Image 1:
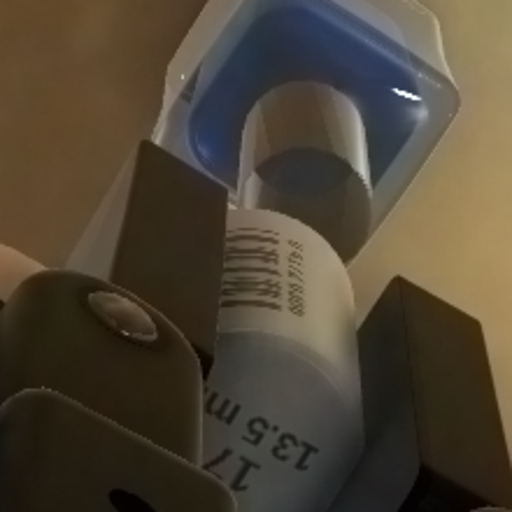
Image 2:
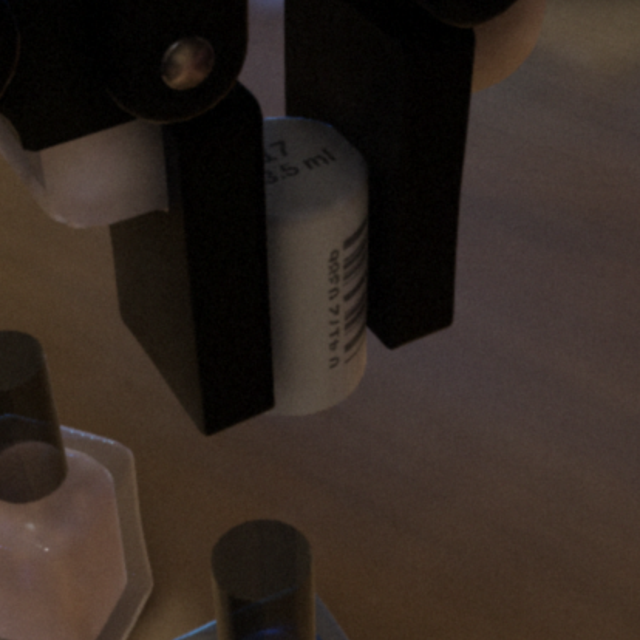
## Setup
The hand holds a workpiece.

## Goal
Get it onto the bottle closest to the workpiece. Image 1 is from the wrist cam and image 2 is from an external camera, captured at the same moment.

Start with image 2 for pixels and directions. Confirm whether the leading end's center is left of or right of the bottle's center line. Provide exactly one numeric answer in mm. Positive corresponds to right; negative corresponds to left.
4.4
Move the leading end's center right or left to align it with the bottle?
left
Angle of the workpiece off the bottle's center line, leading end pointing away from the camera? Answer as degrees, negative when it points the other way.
1
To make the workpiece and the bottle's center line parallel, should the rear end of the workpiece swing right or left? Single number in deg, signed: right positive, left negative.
0
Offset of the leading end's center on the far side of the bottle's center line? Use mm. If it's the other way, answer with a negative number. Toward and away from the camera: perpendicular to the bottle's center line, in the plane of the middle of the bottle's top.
2.8
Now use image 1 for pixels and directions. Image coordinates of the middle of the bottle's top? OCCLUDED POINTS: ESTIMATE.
(304, 212)
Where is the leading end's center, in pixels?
(248, 308)
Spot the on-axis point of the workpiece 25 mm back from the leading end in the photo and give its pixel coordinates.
(244, 431)
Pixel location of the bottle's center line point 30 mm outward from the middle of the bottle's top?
(305, 325)
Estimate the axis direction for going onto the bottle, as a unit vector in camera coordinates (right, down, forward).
[0.04, -0.26, 0.96]
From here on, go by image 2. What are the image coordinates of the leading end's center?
(289, 360)
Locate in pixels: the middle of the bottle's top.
(261, 559)
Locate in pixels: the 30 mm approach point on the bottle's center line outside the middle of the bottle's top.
(251, 393)
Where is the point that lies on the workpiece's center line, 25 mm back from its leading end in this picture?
(284, 182)
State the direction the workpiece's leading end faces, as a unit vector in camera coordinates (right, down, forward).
[-0.01, 0.73, 0.68]
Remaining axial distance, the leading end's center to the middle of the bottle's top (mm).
32.1 mm
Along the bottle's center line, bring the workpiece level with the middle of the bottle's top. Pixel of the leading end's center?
(295, 539)
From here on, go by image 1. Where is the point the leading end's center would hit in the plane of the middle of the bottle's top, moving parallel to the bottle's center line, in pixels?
(255, 189)
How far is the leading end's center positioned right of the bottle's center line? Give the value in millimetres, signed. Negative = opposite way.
-4.7
